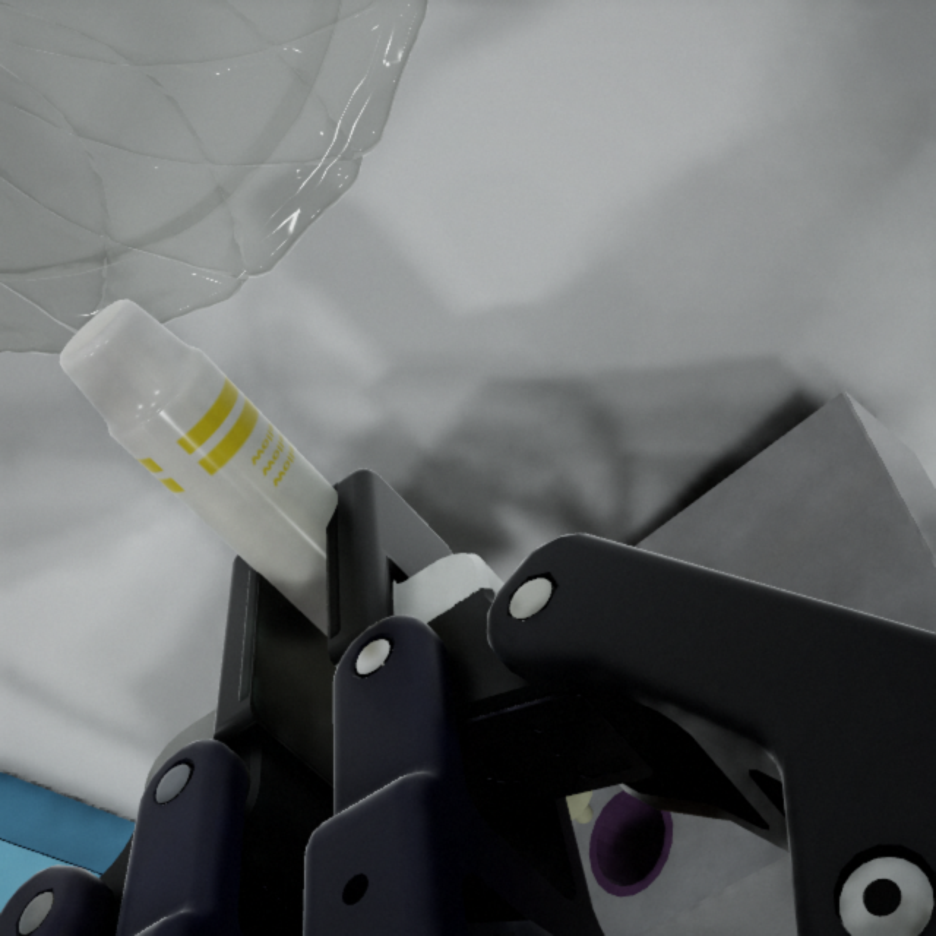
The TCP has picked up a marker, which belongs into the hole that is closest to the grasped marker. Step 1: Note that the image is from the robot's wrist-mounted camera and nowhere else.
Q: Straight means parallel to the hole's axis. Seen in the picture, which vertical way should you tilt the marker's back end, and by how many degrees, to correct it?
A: Down, 14°
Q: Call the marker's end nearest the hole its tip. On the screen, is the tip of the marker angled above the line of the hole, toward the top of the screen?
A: No
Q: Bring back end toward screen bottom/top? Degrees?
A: Toward screen bottom, 14°
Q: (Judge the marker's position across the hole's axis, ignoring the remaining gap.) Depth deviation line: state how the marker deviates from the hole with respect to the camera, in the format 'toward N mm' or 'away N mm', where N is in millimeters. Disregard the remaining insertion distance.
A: away 3 mm
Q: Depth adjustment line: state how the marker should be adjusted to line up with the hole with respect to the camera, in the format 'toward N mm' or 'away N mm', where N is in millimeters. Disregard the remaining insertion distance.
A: toward 3 mm
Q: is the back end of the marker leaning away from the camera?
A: no
